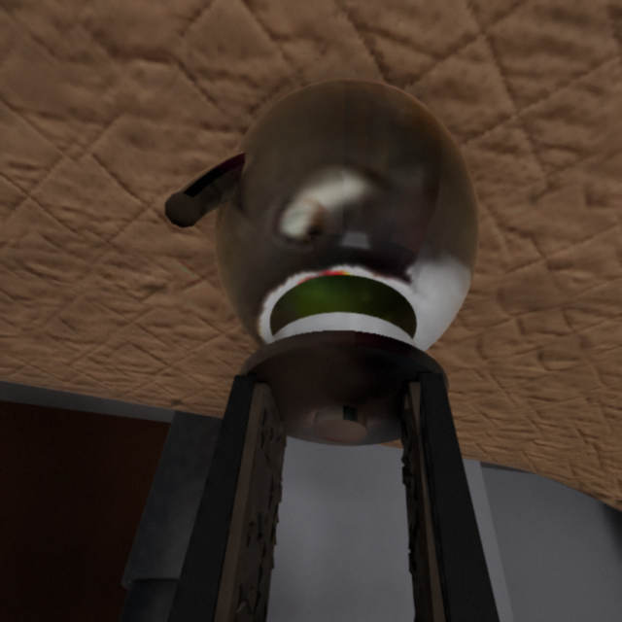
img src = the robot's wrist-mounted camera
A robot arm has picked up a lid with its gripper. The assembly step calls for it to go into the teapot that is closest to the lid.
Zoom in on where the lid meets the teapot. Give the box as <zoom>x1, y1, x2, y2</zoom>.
<zoom>170, 120, 550, 500</zoom>
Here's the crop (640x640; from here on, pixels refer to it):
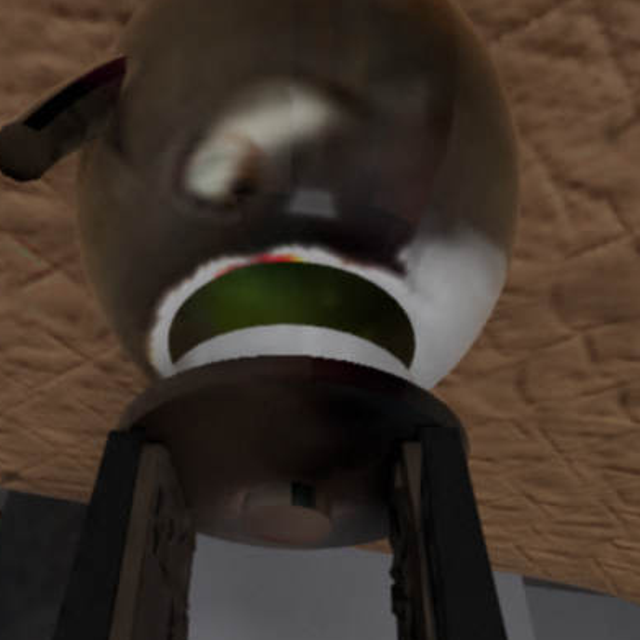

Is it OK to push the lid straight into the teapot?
Not yet. Tilt the lid's rear end 3 degrees to the near side, pivoting on its leading end. Shift the lid 6.8 mm to the far side. Then guide it straight in.

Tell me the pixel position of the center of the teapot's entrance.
[290, 352]

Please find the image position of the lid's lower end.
[289, 406]

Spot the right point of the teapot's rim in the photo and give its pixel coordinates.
[415, 354]

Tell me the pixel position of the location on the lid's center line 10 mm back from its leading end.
[287, 470]

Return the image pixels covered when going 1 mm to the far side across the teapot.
4.0

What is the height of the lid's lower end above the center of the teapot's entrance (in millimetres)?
15.7

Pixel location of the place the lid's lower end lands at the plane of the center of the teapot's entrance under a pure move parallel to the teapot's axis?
[290, 324]

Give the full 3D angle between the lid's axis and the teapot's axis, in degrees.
3
